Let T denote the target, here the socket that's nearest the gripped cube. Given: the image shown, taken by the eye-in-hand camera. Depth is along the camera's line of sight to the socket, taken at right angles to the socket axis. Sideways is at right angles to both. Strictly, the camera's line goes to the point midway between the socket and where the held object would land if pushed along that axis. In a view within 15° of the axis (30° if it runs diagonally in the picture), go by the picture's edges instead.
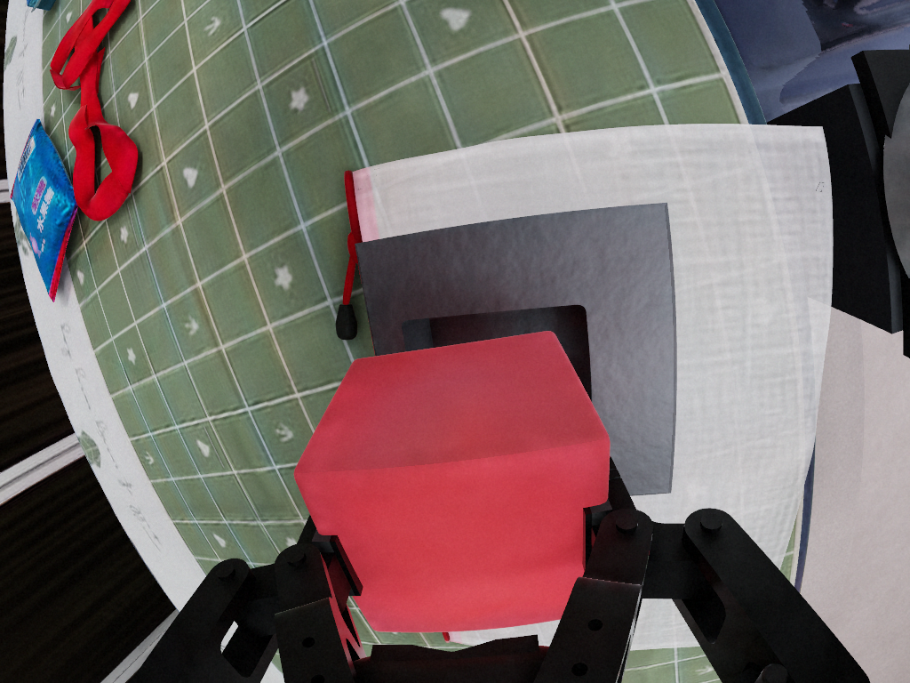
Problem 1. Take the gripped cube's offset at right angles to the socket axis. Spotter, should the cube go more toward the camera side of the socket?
Yes
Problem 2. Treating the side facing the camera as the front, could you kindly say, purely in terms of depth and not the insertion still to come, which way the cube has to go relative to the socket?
Toward the front
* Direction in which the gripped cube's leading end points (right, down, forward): [0.02, -0.38, 0.93]
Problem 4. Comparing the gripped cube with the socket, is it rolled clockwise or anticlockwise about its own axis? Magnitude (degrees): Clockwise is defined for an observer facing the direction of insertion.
0 degrees
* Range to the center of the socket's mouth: 19.0 cm
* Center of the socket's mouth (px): (499, 399)
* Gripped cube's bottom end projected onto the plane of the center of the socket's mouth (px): (480, 401)
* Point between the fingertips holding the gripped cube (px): (465, 481)
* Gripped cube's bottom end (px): (466, 427)
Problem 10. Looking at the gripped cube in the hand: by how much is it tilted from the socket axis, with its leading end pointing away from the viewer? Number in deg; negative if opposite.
0
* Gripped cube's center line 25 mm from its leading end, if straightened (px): (447, 460)
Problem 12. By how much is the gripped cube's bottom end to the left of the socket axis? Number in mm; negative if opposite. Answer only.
7.2
